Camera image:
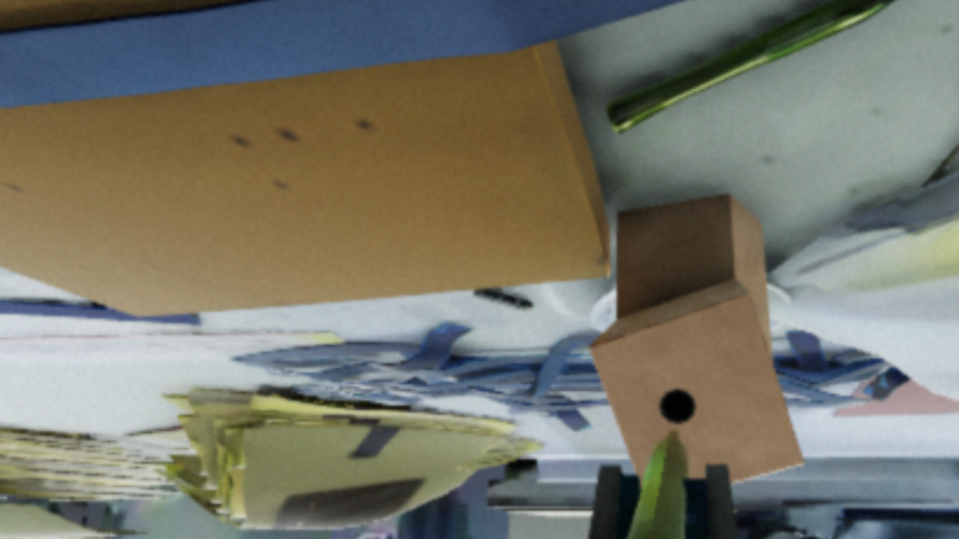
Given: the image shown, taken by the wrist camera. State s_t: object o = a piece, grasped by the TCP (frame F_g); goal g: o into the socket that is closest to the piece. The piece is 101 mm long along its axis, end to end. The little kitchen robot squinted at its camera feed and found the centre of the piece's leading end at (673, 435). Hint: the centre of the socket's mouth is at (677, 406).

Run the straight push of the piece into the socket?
No. Tilt the piece's rear end 10.0° further from the camera, pivoting on its leading end. Then slide it straight in.
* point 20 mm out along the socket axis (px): (675, 428)
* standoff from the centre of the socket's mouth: 25.8 mm
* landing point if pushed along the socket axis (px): (676, 406)
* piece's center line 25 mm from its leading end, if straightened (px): (668, 475)
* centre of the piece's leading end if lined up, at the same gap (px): (674, 435)
